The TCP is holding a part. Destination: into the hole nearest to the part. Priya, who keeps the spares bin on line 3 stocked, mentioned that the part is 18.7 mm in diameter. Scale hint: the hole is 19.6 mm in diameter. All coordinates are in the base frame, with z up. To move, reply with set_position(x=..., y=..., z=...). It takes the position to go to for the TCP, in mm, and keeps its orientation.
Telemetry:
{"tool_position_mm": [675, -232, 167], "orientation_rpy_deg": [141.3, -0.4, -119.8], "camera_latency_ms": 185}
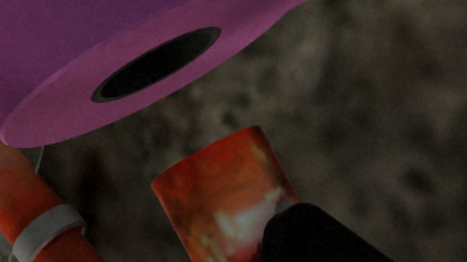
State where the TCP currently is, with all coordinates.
[675, -232, 167]

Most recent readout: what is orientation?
[141.3, -0.4, -119.8]
